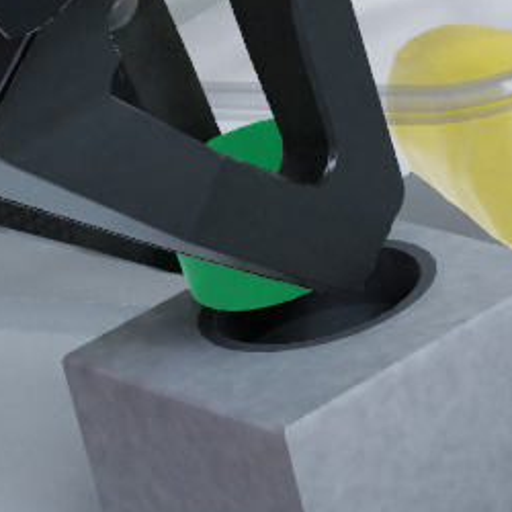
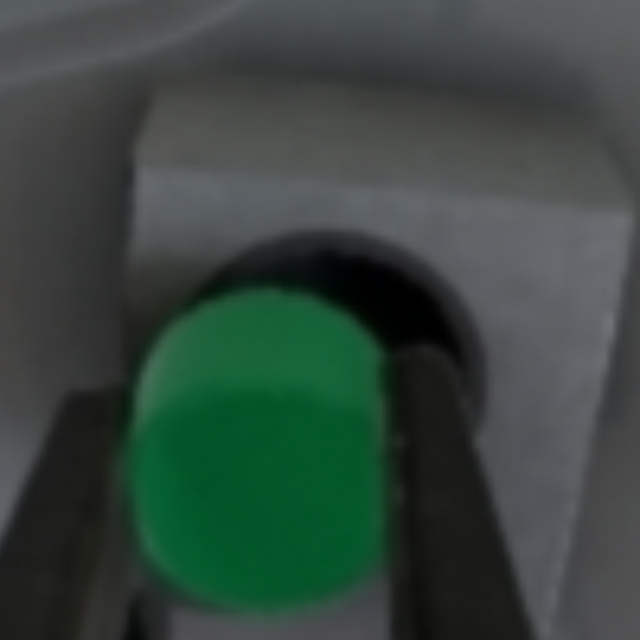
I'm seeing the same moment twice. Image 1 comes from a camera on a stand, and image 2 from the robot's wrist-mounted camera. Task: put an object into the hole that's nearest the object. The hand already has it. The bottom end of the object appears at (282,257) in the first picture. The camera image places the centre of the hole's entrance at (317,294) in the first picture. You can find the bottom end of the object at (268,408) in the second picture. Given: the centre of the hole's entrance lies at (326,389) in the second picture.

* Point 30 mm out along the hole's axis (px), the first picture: (256,42)
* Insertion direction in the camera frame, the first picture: [0.21, 0.92, 0.34]
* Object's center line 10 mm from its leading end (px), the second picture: (262,485)
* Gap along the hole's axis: 4 mm
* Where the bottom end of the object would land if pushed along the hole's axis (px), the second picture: (270,387)
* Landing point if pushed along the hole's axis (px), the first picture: (289,287)
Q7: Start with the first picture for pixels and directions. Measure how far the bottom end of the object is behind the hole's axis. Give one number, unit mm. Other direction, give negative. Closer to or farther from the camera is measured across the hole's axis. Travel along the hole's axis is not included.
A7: 4
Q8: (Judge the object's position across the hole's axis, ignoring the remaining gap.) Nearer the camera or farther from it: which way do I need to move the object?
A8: Nearer the camera.
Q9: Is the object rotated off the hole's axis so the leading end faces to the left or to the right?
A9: Right
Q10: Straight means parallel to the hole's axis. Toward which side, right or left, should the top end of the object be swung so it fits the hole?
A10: right
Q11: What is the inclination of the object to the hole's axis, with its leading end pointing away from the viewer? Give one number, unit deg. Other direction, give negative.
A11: 4
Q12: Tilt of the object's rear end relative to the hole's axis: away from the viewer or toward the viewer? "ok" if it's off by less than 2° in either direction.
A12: Toward
